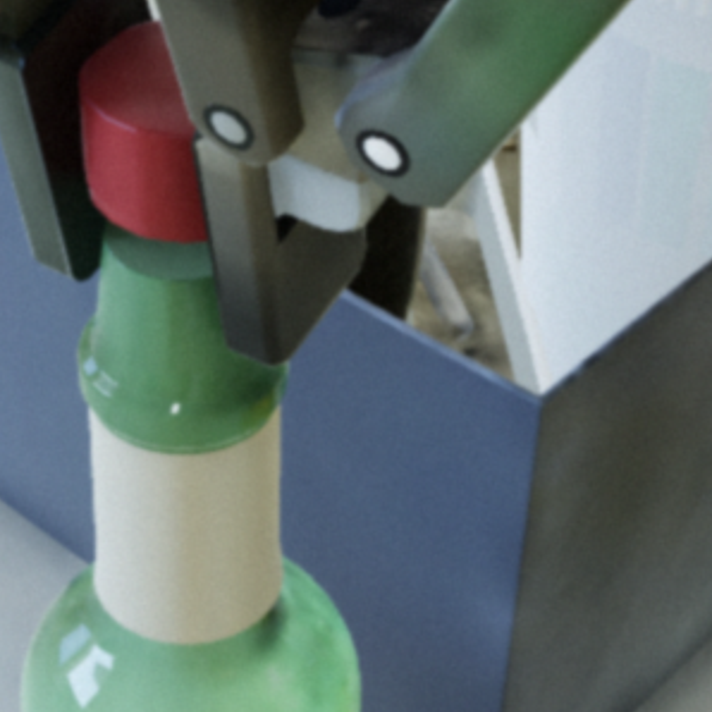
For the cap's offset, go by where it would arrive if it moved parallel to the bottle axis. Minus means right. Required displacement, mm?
1 mm
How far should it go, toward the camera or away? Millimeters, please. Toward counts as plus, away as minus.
+2 mm
